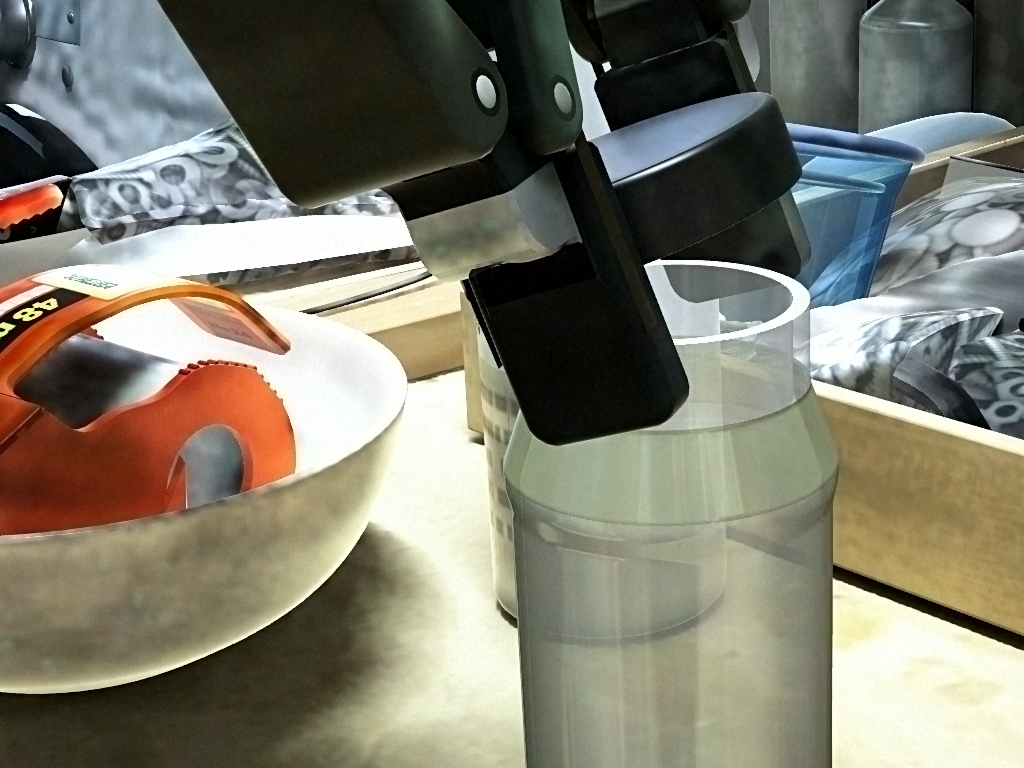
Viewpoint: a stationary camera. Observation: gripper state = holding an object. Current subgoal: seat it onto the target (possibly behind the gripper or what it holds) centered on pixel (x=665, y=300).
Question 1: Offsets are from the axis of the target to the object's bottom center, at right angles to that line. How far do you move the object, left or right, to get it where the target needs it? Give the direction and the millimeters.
4 mm right
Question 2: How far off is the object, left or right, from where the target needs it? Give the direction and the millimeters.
4 mm left
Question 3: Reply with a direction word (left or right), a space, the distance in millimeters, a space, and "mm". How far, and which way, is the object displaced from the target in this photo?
left 4 mm
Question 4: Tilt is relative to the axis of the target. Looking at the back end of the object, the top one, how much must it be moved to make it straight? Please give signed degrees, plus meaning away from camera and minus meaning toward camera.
-5°
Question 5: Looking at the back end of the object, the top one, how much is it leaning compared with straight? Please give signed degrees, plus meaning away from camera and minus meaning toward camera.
+5°
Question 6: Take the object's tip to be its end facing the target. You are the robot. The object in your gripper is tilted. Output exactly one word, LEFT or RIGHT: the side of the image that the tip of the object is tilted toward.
RIGHT
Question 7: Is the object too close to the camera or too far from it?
Too far
